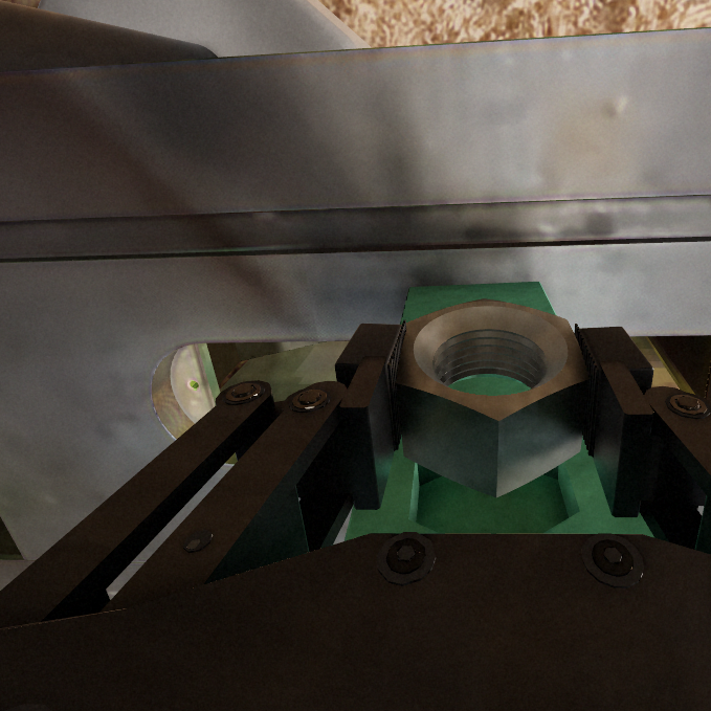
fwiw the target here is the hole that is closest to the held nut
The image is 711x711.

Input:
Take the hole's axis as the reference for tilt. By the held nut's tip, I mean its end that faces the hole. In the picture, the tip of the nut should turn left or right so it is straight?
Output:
right
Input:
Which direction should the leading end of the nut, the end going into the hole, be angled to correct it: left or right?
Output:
right
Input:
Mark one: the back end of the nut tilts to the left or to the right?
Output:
right
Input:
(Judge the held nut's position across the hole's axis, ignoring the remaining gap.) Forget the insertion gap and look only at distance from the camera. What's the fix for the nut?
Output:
Move it away from the camera.
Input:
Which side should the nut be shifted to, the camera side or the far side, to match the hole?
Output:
The far side, 9 mm.
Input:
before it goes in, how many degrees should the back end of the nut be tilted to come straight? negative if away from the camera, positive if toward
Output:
-7°
